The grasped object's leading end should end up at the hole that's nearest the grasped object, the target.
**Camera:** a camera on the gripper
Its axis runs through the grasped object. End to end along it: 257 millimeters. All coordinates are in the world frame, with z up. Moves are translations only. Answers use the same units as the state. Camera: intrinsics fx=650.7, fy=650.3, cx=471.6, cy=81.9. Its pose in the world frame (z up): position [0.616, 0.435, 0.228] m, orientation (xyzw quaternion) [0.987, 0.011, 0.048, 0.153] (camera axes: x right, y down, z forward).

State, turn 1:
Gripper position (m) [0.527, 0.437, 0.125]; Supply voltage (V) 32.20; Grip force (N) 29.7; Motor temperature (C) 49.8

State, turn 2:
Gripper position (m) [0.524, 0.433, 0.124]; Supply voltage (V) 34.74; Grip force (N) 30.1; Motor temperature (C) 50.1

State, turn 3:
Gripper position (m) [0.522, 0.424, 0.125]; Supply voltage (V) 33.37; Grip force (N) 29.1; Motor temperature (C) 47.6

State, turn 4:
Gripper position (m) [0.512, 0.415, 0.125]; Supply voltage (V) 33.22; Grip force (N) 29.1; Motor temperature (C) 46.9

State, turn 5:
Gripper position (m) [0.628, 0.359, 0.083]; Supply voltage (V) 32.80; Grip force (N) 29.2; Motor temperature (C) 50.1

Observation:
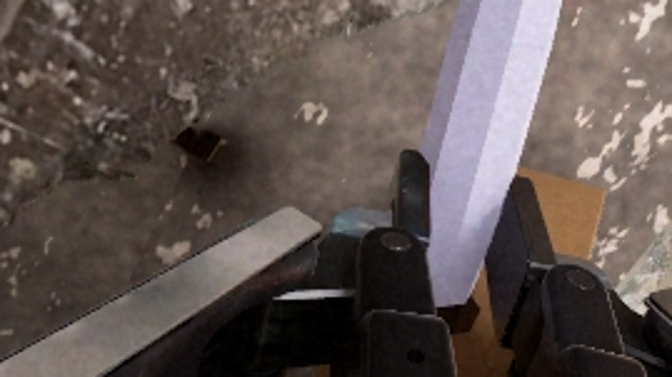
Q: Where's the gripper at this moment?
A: [0.628, 0.359, 0.083]
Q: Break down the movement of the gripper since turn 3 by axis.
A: [0.106, -0.065, -0.042]
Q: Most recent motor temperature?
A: 50.1 C
